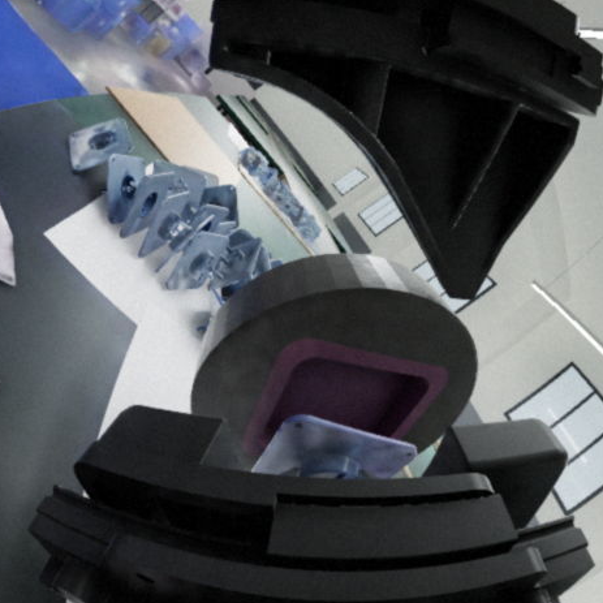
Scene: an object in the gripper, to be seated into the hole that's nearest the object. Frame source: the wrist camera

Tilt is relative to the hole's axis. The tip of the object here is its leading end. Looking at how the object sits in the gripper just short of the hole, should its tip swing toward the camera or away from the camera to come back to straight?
Its tip should swing 3° toward the camera.
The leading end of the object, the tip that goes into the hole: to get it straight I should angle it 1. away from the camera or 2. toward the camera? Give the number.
2
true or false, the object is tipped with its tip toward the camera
false
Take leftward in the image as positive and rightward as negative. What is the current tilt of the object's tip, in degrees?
-10°
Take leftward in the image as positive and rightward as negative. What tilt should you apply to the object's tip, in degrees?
10°
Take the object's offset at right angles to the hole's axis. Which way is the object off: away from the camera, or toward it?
away
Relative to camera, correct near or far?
Near
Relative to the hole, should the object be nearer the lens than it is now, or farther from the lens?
Nearer
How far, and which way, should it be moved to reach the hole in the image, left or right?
11 mm right
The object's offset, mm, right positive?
-11 mm
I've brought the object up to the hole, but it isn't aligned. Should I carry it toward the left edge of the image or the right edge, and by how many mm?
The right edge, 11 mm
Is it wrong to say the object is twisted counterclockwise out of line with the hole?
Yes
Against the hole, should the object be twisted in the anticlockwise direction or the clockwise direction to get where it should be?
anticlockwise
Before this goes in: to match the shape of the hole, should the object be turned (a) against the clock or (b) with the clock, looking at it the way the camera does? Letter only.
a
